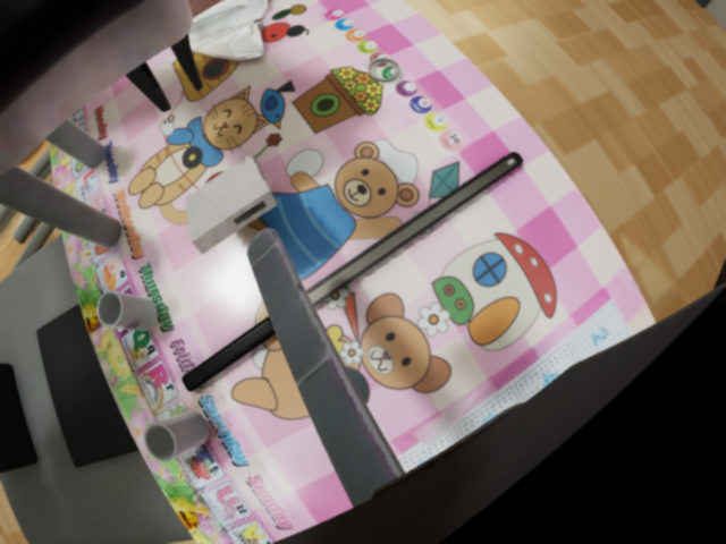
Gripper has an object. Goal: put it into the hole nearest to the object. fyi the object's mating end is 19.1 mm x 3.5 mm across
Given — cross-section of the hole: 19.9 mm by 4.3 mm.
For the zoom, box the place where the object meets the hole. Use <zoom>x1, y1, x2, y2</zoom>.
<zoom>180, 180, 340, 340</zoom>
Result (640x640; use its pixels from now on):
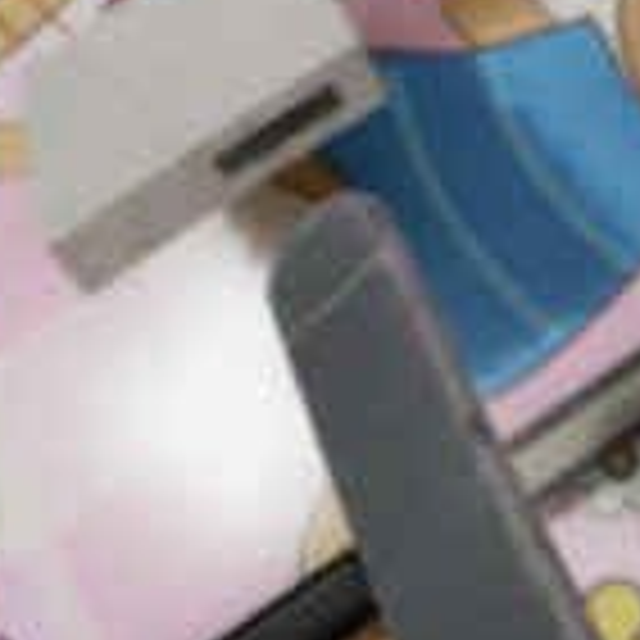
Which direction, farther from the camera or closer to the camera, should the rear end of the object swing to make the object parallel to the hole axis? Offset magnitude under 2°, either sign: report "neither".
neither
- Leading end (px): [314, 223]
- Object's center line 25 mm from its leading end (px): [364, 343]
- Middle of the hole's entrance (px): [278, 131]
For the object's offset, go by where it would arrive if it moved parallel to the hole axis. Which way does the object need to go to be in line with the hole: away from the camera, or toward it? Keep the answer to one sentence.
It needs to go toward the camera.
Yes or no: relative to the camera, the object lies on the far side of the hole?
Yes
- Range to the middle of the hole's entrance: 20.4 cm
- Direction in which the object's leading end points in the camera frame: [-0.44, -0.62, 0.65]
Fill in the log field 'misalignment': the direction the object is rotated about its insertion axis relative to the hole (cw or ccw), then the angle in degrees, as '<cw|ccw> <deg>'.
ccw 15
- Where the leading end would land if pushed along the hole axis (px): [283, 146]
